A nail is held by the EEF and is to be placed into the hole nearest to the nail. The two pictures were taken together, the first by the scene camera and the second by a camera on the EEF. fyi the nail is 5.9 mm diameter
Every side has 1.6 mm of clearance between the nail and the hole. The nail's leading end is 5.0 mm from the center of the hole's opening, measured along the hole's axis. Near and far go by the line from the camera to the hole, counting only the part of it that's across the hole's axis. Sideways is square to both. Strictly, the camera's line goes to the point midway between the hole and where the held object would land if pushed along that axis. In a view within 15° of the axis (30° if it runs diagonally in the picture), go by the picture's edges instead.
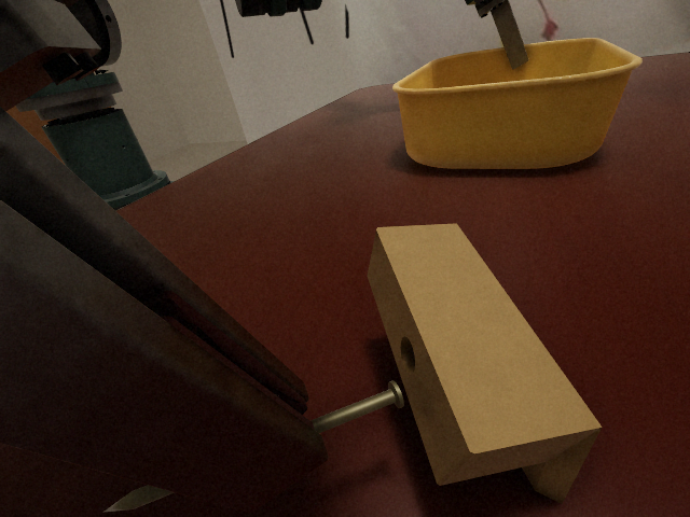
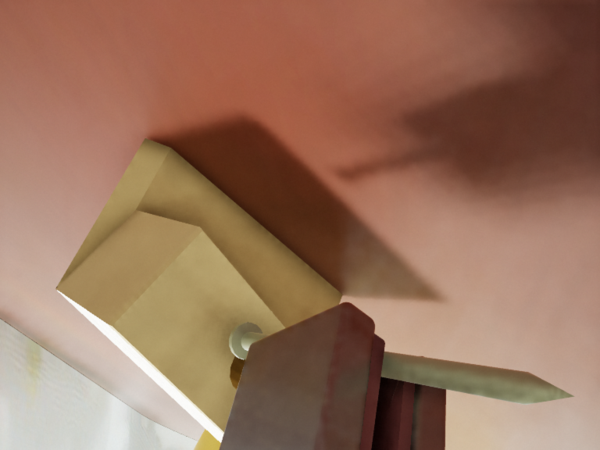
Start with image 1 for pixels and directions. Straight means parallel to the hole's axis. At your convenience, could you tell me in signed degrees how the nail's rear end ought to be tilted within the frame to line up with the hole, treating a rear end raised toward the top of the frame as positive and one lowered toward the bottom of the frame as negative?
+11°
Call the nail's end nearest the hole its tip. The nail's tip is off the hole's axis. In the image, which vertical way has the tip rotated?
Up
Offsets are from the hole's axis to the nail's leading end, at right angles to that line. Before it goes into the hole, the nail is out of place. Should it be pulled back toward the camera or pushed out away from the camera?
Pushed out
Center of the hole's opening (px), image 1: [407, 355]
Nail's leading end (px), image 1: [397, 393]
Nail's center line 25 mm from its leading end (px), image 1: [291, 436]
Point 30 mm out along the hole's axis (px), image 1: [284, 371]
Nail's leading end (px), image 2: [245, 340]
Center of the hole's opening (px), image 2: [252, 368]
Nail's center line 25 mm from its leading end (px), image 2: [335, 356]
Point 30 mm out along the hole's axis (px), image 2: [368, 432]
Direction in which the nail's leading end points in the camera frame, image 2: [-0.54, 0.07, 0.84]
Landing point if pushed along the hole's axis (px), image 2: [229, 332]
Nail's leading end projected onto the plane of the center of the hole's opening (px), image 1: [418, 390]
